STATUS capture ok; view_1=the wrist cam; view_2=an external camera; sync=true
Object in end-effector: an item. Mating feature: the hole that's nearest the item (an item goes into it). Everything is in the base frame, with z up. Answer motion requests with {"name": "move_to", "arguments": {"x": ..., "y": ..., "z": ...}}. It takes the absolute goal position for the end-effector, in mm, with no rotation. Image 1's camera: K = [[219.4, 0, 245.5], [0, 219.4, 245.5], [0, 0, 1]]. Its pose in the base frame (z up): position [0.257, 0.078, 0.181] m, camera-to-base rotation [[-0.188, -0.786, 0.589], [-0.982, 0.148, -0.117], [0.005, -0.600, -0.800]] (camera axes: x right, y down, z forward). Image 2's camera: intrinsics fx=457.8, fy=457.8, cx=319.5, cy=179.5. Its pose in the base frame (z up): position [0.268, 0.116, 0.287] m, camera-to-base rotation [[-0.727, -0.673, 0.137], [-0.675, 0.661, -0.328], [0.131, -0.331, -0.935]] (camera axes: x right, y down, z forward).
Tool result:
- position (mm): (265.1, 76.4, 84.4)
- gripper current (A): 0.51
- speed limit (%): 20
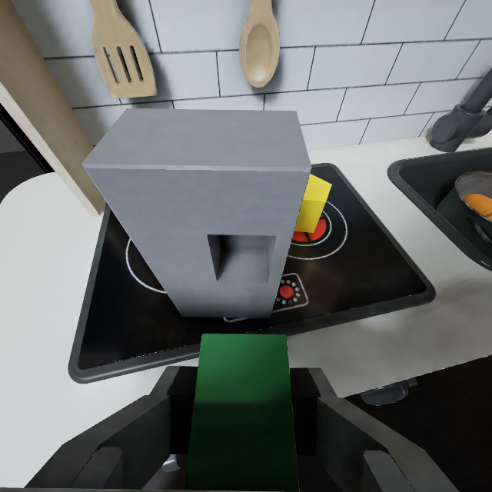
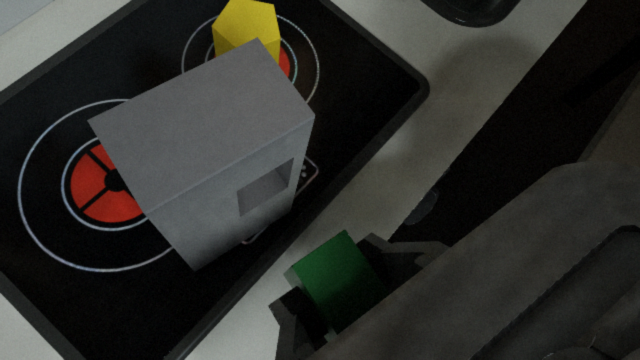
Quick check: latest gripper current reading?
0.51 A

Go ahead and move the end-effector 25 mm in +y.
{"name": "move_to", "arguments": {"x": 265.1, "y": 101.4, "z": 84.4}}
